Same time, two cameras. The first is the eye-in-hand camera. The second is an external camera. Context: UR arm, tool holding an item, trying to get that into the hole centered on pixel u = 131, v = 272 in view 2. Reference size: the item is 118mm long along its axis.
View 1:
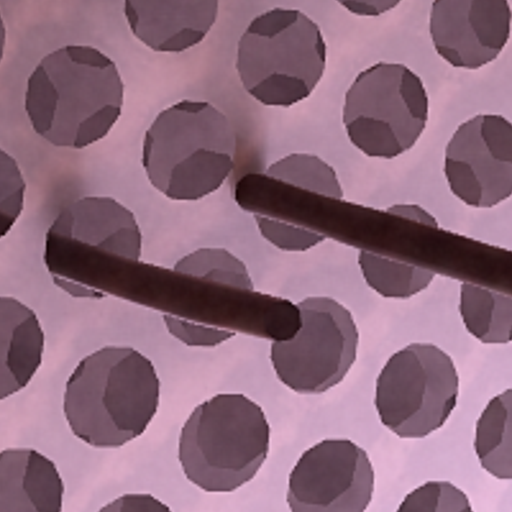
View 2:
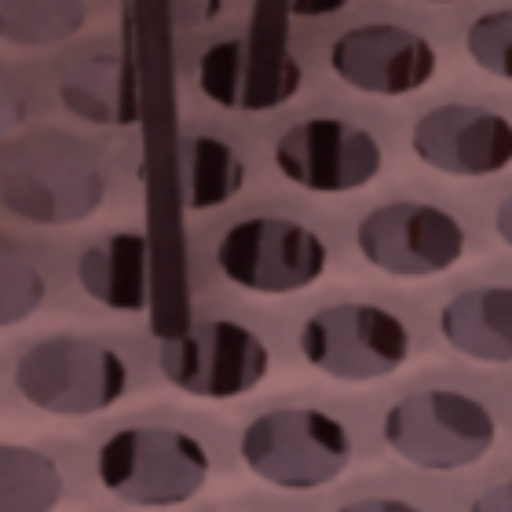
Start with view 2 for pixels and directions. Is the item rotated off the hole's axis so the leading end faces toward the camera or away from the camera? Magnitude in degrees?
Toward, 5 degrees
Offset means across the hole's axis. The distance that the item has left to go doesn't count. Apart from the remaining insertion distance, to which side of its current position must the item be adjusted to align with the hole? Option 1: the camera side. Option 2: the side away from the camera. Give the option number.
2
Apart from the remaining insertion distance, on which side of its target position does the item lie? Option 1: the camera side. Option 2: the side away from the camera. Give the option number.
1
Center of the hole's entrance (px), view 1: (189, 150)
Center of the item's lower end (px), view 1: (253, 192)
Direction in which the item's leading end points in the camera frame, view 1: [-0.39, 0.01, 0.92]
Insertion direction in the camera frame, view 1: [-0.50, -0.02, 0.87]
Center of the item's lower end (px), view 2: (171, 325)
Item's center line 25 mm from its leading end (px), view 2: (155, 58)
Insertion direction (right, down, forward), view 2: [-0.06, 0.73, 0.68]
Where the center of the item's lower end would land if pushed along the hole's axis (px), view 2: (171, 328)
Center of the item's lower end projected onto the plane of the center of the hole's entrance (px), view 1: (251, 192)
